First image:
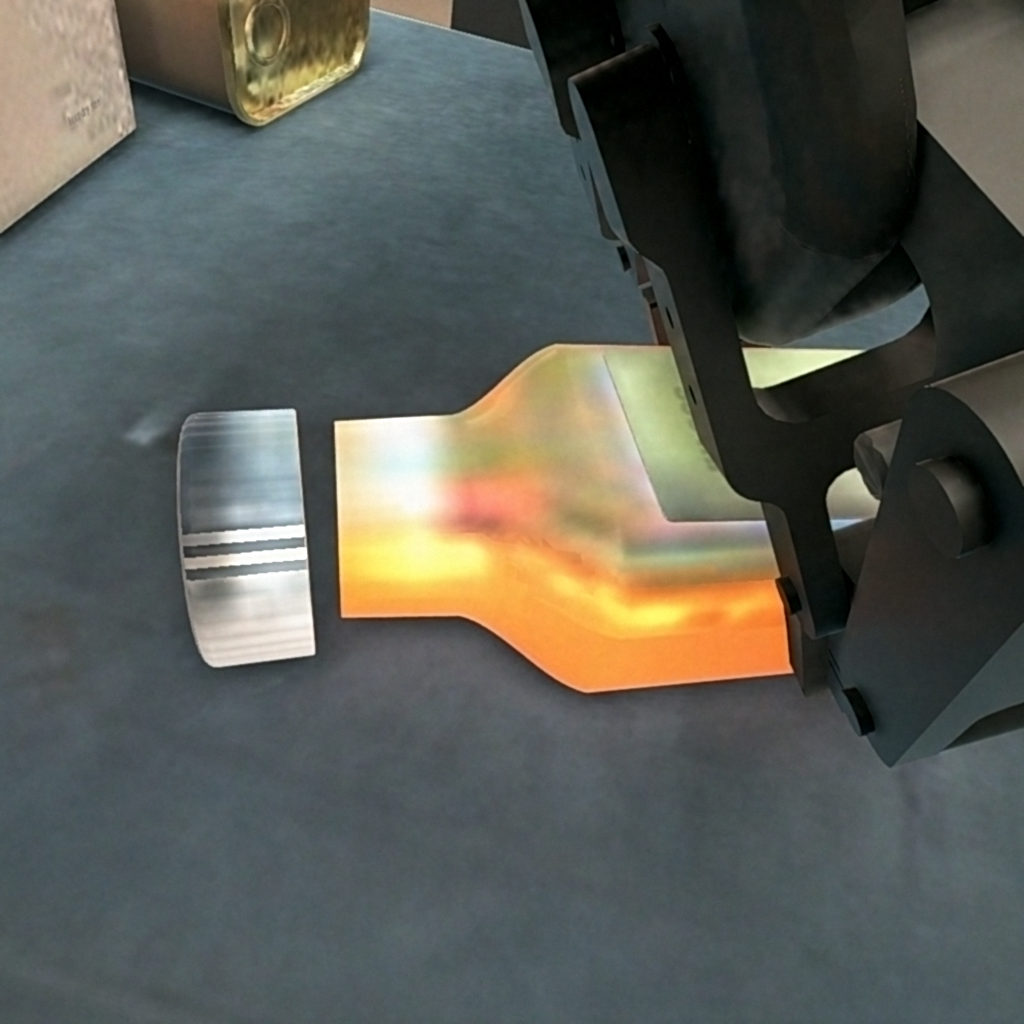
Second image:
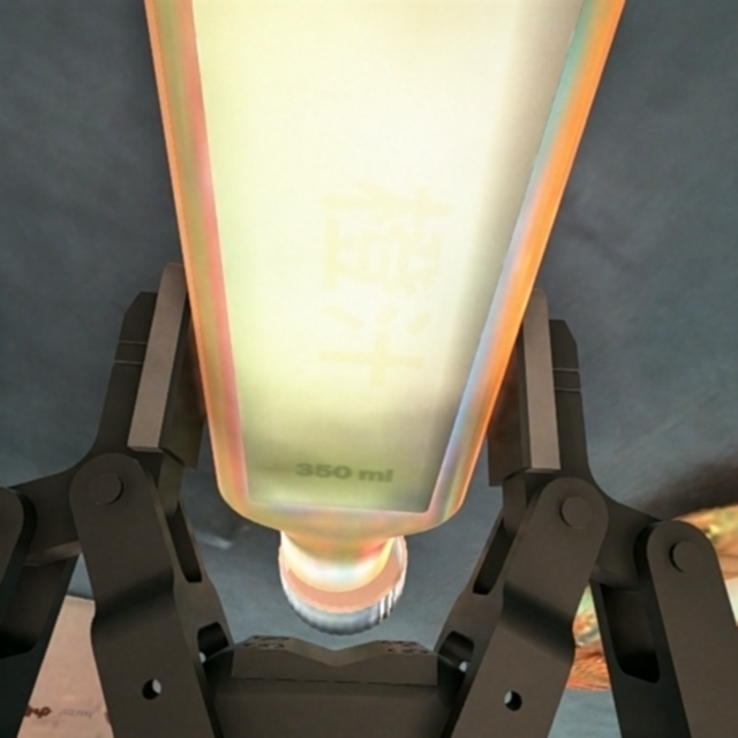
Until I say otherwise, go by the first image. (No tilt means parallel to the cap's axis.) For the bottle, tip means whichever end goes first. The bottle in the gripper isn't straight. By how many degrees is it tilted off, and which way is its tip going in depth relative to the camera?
2°, tip away from the camera

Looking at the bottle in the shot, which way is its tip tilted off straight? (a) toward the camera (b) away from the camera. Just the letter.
b

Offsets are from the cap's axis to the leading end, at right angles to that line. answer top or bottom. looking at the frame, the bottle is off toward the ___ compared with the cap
top

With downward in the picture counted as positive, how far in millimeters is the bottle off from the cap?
-1.6 mm

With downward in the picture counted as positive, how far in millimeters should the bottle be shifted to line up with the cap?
+1.6 mm

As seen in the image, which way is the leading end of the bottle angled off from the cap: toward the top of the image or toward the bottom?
top

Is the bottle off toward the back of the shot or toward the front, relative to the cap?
Toward the back

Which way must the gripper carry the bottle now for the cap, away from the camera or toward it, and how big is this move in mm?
Toward the camera, 1.0 mm.

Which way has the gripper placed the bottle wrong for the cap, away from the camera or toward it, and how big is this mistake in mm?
Away from the camera, 1.0 mm.
